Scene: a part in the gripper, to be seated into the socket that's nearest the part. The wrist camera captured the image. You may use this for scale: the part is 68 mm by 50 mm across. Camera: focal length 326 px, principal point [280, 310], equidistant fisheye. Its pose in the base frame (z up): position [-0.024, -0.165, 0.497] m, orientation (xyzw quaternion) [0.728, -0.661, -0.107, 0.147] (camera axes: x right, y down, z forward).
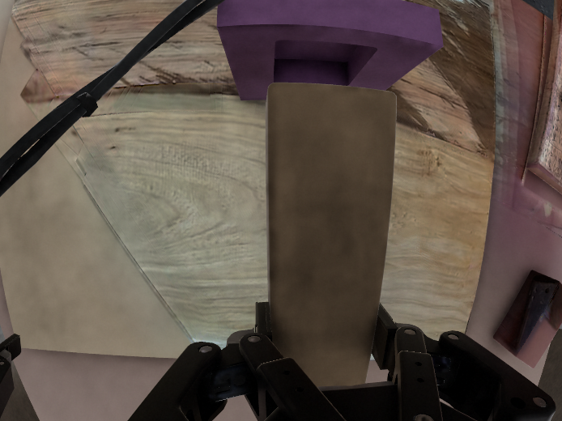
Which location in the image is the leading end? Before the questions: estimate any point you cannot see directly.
[320, 96]

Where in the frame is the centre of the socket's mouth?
[318, 66]

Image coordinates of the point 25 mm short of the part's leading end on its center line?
[319, 147]

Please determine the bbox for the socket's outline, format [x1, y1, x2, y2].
[273, 39, 379, 86]

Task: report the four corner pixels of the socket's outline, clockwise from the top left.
[275, 39], [379, 47], [347, 86], [273, 83]

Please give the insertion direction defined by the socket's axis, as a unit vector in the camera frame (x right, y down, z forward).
[-0.01, -0.93, -0.36]

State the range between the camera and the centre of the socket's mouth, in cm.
20.5 cm

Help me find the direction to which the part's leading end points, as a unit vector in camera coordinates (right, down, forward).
[0.00, -0.88, -0.47]

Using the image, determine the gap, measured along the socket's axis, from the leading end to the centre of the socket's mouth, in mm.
30.6

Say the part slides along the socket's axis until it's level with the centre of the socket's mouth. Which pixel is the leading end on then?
[318, 41]

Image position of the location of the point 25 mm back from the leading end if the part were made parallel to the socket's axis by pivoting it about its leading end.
[320, 146]

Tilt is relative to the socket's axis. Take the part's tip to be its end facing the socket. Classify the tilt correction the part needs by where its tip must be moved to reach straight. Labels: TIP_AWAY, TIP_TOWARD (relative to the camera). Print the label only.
TIP_AWAY

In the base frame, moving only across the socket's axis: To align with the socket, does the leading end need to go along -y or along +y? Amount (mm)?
4.7 mm -y

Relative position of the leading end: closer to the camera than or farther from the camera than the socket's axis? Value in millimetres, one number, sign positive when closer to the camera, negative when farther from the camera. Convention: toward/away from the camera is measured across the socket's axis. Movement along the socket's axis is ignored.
34.3

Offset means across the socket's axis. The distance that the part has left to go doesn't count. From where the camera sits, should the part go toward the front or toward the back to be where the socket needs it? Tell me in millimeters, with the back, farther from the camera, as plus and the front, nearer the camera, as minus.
+34.3 mm

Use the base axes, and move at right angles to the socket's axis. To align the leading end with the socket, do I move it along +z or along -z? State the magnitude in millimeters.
34.0 mm -z

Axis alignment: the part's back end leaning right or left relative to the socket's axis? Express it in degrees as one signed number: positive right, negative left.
-1

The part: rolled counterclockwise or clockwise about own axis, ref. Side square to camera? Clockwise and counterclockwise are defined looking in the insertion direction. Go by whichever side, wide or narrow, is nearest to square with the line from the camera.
Clockwise

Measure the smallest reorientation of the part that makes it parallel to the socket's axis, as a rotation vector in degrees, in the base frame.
[-1, 7, 0]

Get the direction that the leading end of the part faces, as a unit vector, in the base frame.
[0.99, 0.11, 0.13]

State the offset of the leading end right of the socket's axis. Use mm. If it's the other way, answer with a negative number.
0.6

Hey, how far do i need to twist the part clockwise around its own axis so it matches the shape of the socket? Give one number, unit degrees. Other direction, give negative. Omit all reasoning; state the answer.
-1
